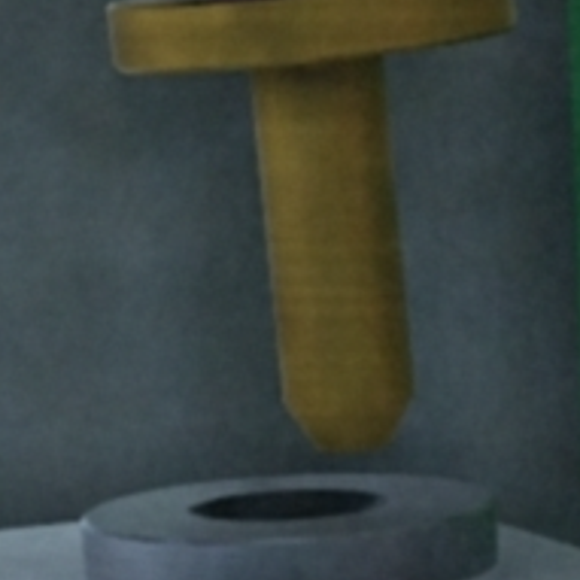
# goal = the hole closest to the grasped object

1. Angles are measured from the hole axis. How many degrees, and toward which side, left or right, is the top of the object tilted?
3 degrees, left
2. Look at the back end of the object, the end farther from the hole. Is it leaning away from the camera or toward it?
Toward it
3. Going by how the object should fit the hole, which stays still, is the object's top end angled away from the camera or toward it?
The top end is angled 3 degrees toward the camera.
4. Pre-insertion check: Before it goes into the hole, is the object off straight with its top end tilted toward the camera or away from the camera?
Its top end is tilted 3° toward the camera.
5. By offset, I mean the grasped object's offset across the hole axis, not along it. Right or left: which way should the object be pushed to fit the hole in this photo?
It should be pushed to the left.
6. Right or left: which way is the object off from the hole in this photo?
It's off to the right.
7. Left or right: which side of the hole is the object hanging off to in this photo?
right
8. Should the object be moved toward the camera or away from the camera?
away from the camera
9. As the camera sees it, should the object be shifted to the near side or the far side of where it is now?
the far side
